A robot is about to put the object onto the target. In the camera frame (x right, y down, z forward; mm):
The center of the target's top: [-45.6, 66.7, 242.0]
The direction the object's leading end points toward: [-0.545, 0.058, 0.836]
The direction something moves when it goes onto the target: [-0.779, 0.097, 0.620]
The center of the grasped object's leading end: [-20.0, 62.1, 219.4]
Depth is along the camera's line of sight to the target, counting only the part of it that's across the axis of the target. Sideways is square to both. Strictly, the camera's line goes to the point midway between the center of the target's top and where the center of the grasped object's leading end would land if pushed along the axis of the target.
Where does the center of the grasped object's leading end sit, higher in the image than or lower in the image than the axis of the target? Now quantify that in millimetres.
higher, 0.7 mm
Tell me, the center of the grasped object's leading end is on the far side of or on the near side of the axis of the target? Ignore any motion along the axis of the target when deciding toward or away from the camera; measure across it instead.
near side
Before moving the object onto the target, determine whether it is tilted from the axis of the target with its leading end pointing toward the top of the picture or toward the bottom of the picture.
up
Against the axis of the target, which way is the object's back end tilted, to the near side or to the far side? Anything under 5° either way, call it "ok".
near side
